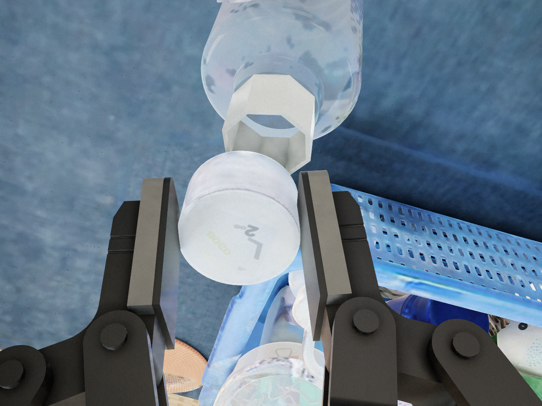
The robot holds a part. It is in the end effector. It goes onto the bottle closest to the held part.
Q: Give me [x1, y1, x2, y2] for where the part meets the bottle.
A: [120, 100, 370, 350]
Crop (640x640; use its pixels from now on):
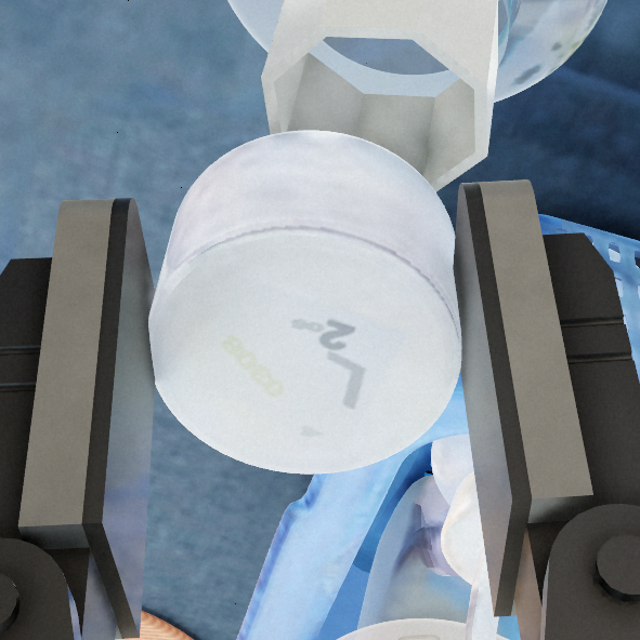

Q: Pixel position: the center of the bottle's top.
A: [373, 118]

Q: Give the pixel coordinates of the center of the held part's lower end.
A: [315, 249]

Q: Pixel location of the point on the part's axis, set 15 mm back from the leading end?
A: [307, 326]

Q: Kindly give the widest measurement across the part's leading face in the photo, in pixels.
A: 282

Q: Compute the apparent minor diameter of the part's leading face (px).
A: 234

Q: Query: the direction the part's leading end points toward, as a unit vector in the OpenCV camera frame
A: [0.01, -0.56, 0.83]

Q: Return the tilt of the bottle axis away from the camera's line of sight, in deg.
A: 41

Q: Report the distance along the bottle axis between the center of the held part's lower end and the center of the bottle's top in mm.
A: 10.1 mm

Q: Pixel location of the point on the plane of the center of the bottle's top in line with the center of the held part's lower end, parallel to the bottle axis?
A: [328, 190]

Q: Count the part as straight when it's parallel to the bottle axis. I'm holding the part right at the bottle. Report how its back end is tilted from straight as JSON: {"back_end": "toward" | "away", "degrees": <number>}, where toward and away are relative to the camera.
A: {"back_end": "toward", "degrees": 14}

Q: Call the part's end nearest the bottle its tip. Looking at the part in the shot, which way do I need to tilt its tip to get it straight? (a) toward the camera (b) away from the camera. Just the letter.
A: a

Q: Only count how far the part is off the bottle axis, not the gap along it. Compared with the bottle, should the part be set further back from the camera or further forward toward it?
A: Further forward

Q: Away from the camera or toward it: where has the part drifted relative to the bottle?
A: Away from it

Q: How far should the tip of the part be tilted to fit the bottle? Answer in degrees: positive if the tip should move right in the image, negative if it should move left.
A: +4°

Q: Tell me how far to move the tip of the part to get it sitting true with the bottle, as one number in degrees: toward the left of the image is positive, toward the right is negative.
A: -4°

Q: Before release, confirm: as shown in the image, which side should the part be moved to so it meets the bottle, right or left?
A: Right

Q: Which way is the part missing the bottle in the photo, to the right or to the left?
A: It's missing it to the left.
